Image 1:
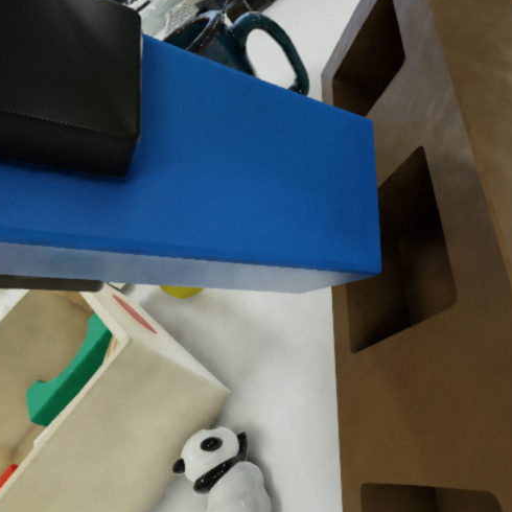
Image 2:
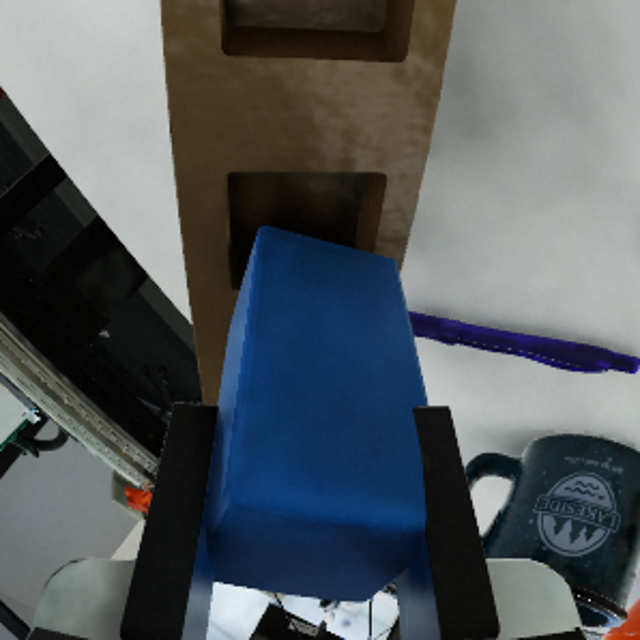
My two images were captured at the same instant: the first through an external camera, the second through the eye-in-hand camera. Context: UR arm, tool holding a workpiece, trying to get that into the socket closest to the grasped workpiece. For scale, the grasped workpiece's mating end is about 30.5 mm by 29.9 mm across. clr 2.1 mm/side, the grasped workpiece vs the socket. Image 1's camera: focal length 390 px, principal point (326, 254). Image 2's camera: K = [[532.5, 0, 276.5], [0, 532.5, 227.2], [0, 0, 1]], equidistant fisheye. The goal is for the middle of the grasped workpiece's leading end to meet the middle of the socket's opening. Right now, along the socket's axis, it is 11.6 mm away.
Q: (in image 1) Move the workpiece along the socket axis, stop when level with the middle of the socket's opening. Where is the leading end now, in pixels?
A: (379, 226)

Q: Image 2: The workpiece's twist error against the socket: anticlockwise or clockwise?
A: The twist error is clockwise.

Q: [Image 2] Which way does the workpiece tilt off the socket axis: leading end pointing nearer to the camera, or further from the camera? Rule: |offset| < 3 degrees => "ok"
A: Further

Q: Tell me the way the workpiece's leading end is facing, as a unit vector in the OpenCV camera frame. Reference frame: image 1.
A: [0.84, 0.10, 0.53]

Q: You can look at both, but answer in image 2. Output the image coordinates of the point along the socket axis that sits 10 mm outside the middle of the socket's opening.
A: (307, 267)

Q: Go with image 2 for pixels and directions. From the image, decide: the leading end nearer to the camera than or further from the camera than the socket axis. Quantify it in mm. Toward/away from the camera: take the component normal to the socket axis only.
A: Further, 7.5 mm

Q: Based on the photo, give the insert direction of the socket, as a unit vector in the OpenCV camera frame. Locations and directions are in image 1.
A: [0.90, 0.18, 0.40]

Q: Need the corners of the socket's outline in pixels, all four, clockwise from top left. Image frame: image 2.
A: (223, 172), (388, 171), (366, 288), (228, 291)

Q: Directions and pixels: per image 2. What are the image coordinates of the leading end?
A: (309, 297)

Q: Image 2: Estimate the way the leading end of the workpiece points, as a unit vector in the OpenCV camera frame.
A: [0.04, -0.52, 0.85]

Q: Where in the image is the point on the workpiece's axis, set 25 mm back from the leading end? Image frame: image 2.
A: (310, 384)

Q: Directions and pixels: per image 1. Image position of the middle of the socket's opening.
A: (384, 254)

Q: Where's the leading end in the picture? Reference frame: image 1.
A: (332, 214)

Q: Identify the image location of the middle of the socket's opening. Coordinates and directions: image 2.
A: (302, 236)

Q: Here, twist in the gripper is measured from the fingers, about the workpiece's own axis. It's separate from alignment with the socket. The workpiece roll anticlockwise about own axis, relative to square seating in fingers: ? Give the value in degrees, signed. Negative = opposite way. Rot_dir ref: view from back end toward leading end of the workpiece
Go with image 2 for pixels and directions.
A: -15

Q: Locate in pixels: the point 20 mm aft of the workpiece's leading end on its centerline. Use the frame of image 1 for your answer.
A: (240, 196)

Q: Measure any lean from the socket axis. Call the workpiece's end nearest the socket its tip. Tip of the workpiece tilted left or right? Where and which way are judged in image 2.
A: Right

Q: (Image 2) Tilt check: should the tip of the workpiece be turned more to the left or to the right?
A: left

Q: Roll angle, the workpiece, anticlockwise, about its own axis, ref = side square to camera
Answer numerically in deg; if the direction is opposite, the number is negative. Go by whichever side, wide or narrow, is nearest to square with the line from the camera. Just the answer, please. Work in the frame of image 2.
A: -18

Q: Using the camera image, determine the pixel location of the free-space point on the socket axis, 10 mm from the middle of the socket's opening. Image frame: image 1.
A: (342, 245)

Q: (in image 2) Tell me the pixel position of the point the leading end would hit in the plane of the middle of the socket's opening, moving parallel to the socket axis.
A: (304, 261)

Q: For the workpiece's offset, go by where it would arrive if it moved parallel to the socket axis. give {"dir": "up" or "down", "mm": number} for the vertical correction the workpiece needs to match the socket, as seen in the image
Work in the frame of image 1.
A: {"dir": "down", "mm": 5.6}

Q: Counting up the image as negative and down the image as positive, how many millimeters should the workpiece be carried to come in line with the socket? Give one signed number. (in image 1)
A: +5.6 mm
